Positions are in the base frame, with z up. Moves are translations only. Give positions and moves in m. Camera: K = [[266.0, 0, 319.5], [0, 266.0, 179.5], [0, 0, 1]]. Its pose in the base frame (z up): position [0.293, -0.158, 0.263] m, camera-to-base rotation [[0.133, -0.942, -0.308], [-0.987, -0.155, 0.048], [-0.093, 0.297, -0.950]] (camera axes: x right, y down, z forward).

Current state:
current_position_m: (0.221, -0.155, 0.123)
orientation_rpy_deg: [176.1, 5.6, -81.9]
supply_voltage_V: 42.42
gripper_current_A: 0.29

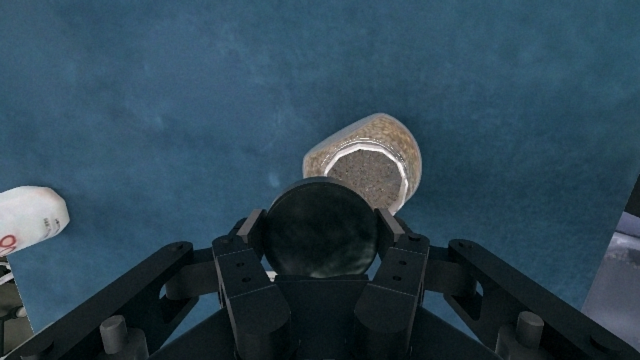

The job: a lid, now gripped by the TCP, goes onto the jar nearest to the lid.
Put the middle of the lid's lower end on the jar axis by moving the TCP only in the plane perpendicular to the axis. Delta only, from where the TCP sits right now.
(0.018, -0.024, 0.000)
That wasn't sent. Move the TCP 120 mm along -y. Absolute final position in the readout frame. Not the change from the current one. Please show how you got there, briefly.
Now at (0.221, -0.155, 0.123)
Move by (0.000, -0.120, 0.000)
x: 0.221 + 0.000 = 0.221
y: -0.155 - 0.120 = -0.275
z: 0.123 + 0.000 = 0.123
=> (0.221, -0.275, 0.123)
